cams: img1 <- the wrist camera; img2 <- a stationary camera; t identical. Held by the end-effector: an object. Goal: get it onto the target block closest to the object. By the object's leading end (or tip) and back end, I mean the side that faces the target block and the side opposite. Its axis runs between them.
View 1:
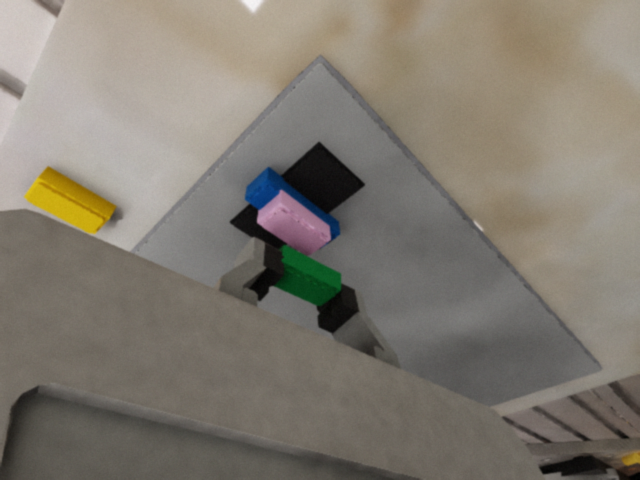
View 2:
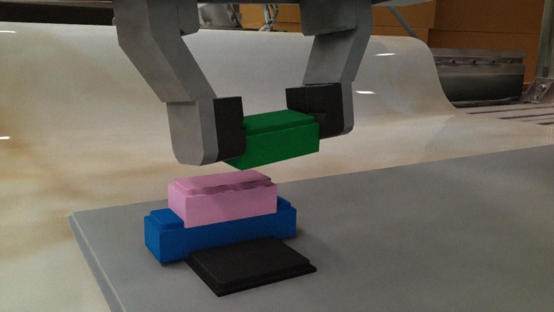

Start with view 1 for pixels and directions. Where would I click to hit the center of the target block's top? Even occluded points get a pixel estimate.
(295, 234)
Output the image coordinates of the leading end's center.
(303, 268)
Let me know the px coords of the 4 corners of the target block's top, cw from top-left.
(259, 225), (280, 208), (328, 242), (307, 257)
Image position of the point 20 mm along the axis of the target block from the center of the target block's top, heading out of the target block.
(294, 267)
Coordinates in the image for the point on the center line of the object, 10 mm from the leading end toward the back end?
(302, 285)
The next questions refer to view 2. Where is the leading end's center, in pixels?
(266, 153)
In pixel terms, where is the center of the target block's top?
(223, 178)
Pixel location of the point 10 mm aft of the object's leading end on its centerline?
(267, 123)
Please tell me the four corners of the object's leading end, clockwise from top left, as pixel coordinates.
(211, 156), (287, 139), (319, 151), (241, 170)
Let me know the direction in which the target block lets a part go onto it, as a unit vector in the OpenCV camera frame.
[-0.02, 0.97, 0.22]
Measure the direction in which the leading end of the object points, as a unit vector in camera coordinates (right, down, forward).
[-0.04, 0.95, 0.32]
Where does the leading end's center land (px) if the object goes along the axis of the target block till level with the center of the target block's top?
(266, 179)
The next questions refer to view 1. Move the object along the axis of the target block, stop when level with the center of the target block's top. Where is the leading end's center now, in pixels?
(303, 254)
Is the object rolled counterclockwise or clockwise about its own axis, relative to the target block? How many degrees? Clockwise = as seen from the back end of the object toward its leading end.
Counterclockwise, 10 degrees
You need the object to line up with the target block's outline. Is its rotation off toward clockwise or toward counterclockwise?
It's off toward counterclockwise.
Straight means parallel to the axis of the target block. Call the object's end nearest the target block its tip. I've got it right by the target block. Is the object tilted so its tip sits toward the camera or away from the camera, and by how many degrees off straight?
Tip toward the camera, 2°
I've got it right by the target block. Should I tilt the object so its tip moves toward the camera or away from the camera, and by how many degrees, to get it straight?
Tip away from the camera, 2°
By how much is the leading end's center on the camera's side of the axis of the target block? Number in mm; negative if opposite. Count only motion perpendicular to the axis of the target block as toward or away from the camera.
-13
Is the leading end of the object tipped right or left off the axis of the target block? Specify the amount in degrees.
Right, 5 degrees
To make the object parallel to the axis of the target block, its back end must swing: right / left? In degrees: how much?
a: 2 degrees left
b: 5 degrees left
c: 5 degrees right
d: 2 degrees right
c
